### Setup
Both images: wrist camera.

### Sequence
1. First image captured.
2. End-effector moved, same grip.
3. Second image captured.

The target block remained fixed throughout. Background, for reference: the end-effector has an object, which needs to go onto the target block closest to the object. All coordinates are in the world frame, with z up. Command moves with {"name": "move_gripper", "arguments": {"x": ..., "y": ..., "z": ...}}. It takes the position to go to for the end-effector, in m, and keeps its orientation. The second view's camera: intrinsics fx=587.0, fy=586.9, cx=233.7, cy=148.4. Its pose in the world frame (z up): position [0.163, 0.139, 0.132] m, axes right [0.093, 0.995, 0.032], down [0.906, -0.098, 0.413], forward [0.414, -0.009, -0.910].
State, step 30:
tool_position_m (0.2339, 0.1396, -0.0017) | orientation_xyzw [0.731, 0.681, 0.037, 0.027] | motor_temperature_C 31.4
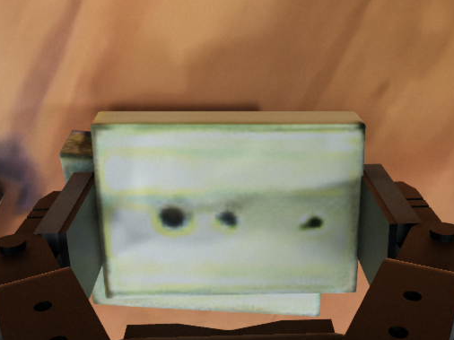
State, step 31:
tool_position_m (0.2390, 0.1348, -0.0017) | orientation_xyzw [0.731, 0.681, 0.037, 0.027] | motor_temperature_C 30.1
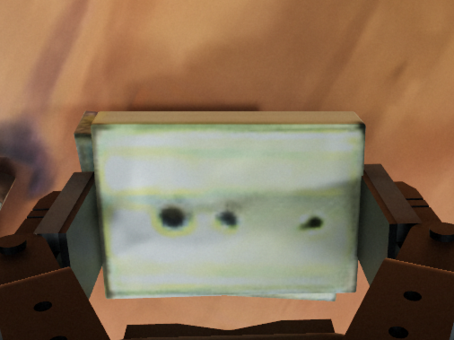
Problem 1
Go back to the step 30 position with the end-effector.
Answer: {"name": "move_gripper", "arguments": {"x": 0.2339, "y": 0.1396, "z": -0.0017}}
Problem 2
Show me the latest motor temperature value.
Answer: 30.1 C
